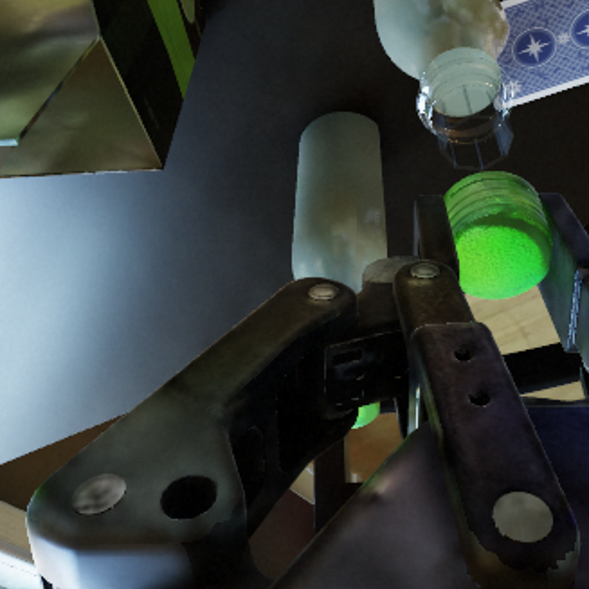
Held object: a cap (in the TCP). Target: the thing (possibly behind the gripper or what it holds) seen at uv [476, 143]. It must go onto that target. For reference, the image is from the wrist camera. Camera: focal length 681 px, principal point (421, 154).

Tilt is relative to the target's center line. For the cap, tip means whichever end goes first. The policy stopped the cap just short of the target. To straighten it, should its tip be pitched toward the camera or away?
Its tip should be pitched toward the camera.
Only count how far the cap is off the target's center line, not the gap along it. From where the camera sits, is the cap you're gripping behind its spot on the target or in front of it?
Behind
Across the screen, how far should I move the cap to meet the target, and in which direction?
2 mm to the right
